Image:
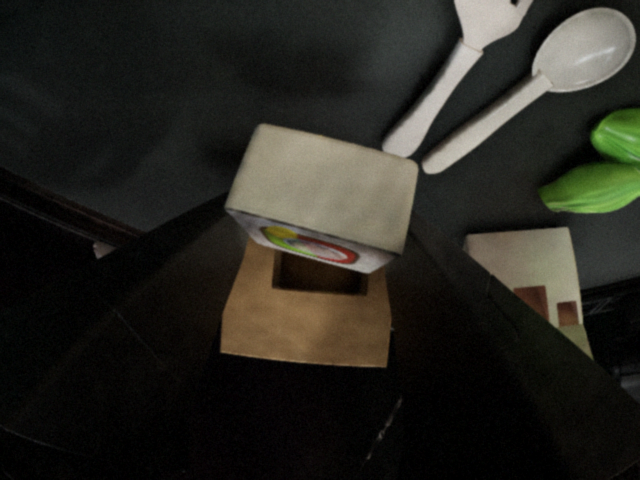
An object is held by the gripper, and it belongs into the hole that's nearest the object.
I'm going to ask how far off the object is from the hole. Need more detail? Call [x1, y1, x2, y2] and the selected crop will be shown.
[210, 150, 390, 330]
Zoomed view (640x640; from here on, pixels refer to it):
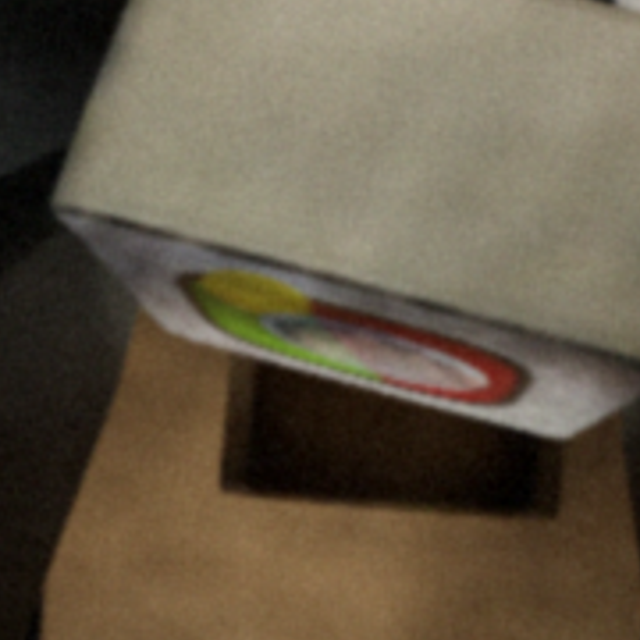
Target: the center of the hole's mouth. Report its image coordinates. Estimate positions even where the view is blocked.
(396, 407)
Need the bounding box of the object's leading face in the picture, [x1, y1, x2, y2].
[164, 113, 617, 443]
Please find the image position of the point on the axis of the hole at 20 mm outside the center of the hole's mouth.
(396, 397)
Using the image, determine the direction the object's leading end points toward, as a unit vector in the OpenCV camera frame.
[-0.01, 0.21, 0.98]
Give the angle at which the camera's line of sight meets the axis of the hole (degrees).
3°
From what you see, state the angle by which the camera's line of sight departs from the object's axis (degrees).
15°
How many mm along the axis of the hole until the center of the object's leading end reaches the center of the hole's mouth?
Unclear from nearly end-on: roughly 19 to 32 mm. A look from the side would help.
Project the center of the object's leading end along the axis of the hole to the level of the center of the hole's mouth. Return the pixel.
(394, 313)
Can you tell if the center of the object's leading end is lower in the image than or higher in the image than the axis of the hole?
higher
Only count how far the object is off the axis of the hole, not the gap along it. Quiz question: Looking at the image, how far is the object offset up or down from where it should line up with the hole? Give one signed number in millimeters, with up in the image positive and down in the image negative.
+11 mm
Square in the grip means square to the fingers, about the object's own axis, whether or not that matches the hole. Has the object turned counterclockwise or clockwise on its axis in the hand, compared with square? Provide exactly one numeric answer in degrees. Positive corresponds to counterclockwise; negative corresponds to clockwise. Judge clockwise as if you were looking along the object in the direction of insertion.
-10
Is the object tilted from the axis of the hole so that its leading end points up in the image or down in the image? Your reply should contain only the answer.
down
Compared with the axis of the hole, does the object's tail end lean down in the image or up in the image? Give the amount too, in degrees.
up, 5°
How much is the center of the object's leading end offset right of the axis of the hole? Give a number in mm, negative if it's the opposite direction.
0
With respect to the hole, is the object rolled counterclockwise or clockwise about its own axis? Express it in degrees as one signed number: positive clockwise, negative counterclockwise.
11
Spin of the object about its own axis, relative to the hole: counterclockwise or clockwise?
clockwise
